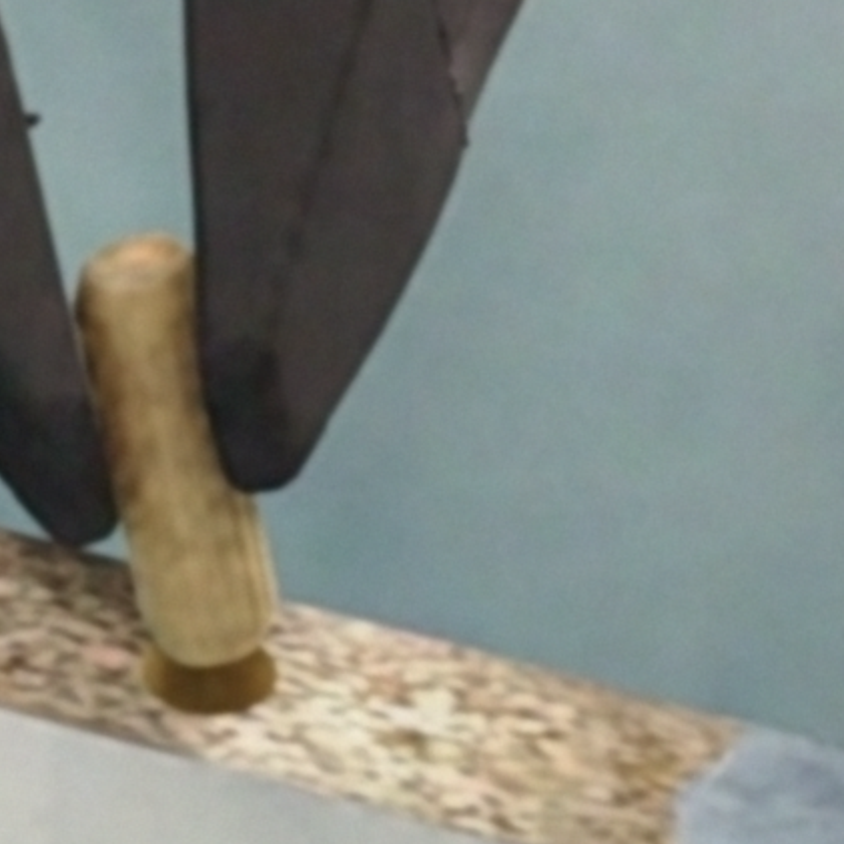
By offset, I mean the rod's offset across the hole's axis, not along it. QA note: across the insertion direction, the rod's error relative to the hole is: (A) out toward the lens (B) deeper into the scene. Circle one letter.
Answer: A
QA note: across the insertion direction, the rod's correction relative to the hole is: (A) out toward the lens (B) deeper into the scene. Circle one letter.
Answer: B
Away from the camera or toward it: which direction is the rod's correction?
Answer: Away from the camera.
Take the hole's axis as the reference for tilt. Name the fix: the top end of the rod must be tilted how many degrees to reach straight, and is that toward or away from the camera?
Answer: 8.9 degrees toward the camera
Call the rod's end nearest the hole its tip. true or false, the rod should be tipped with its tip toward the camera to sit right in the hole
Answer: false
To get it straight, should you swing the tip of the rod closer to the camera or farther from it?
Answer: farther
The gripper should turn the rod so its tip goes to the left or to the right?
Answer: So the tip goes to the left.
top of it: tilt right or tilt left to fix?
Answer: right
